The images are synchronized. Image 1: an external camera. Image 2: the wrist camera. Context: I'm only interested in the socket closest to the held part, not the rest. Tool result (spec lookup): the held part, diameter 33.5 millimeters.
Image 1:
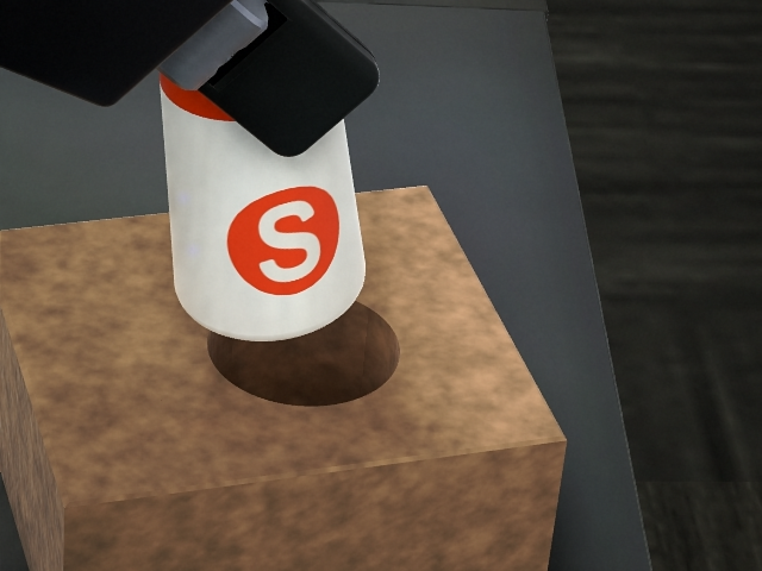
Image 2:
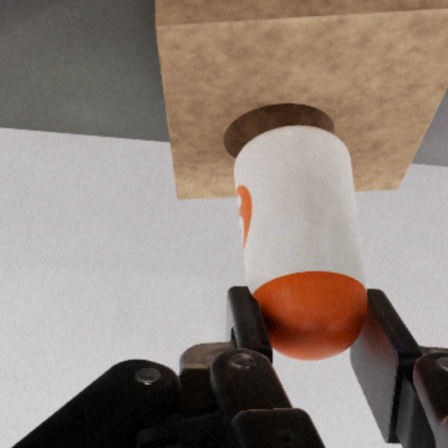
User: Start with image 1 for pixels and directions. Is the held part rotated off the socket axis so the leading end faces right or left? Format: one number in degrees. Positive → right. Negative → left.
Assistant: 8
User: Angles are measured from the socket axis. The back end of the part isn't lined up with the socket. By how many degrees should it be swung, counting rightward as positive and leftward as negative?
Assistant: +8°
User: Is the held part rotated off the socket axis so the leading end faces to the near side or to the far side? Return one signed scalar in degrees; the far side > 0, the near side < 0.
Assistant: 4
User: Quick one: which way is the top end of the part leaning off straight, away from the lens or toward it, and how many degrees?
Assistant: Toward the lens, 4°
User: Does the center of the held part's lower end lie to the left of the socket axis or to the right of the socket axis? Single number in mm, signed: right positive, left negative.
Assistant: -6.5
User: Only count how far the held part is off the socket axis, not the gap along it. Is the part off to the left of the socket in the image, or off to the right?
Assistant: It's off to the left.
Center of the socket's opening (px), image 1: [303, 346]
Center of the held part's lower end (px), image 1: [271, 286]
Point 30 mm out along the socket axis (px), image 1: [314, 207]
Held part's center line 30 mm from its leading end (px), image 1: [256, 149]
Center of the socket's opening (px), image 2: [278, 137]
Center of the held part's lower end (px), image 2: [290, 160]
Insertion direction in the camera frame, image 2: [-0.02, -0.89, 0.46]
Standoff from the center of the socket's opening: 12.7 mm
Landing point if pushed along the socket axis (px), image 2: [286, 125]
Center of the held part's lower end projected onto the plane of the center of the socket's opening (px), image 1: [267, 343]
